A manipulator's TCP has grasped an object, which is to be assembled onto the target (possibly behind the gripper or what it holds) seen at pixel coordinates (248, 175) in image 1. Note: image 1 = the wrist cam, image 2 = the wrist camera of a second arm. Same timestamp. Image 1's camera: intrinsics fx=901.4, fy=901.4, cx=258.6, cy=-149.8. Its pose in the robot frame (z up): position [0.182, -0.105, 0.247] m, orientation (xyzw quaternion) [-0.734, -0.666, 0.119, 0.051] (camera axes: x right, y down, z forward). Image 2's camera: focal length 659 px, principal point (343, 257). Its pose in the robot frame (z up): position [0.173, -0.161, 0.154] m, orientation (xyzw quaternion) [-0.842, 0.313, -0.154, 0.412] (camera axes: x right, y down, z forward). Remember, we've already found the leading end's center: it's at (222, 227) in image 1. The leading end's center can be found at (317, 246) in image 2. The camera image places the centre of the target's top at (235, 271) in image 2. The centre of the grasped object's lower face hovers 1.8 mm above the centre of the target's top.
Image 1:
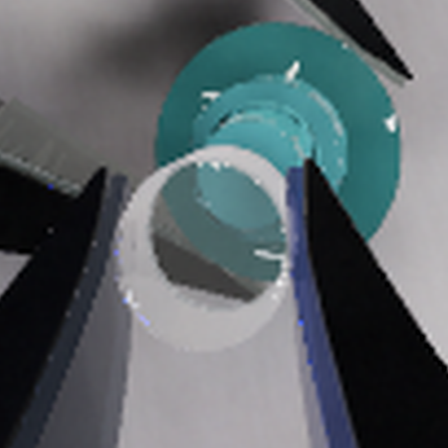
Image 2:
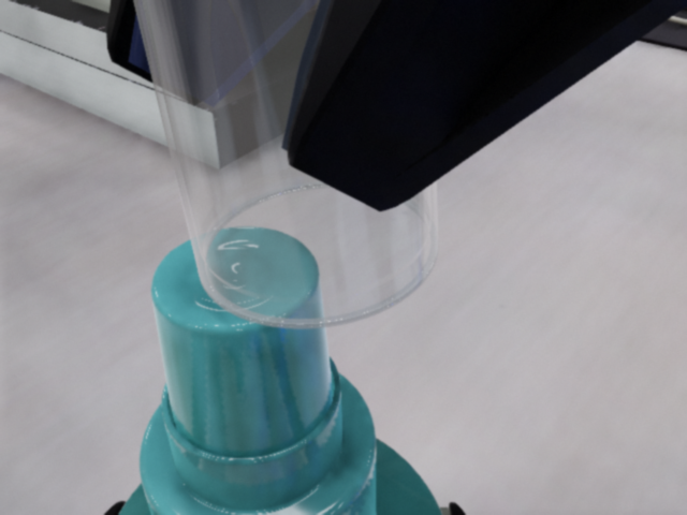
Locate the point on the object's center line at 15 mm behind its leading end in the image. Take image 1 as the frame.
(211, 240)
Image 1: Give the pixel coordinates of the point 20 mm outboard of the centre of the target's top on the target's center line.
(227, 194)
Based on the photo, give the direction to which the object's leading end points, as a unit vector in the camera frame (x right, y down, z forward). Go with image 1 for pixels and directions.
[0.05, 0.29, 0.96]
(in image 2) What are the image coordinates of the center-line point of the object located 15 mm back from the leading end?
(295, 79)
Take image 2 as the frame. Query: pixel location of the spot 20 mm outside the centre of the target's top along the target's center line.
(206, 41)
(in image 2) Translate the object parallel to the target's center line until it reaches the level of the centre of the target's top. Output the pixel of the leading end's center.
(318, 262)
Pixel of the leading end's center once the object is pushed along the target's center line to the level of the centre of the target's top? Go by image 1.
(224, 225)
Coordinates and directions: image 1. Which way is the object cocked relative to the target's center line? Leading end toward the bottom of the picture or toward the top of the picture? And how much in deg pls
3° down
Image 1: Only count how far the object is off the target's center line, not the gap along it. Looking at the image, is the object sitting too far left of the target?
Yes
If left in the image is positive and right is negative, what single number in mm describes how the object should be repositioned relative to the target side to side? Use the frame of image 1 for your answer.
-3.2 mm
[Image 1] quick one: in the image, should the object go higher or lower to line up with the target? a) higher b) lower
a
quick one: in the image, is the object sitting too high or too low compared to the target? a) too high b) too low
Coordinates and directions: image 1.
b
